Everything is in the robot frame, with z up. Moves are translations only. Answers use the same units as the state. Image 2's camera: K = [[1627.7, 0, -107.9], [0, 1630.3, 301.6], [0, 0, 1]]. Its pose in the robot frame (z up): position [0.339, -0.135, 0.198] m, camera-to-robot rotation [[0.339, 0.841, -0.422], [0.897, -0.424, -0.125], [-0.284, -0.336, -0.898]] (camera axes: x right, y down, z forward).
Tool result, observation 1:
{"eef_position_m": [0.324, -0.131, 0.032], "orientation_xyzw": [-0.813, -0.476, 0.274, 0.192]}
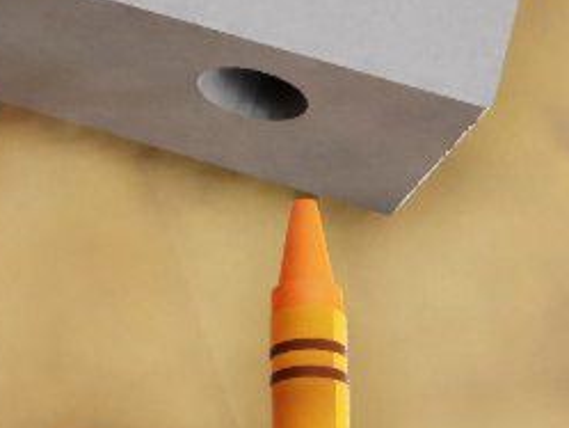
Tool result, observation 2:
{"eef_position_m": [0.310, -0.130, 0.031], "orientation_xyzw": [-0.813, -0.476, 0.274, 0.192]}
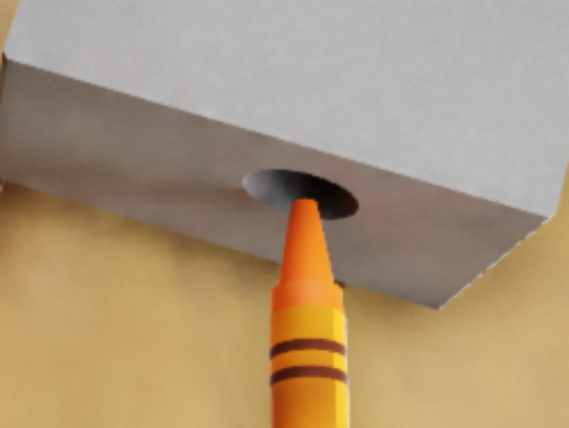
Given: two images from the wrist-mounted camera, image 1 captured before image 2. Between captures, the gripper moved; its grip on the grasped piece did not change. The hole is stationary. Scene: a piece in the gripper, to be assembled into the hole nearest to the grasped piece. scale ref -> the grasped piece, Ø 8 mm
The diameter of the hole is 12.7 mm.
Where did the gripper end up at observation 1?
[0.324, -0.131, 0.032]

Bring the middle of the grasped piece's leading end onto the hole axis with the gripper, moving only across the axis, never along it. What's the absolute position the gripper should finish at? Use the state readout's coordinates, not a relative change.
[0.310, -0.130, 0.033]

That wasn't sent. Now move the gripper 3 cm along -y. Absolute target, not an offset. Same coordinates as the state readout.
[0.310, -0.160, 0.031]
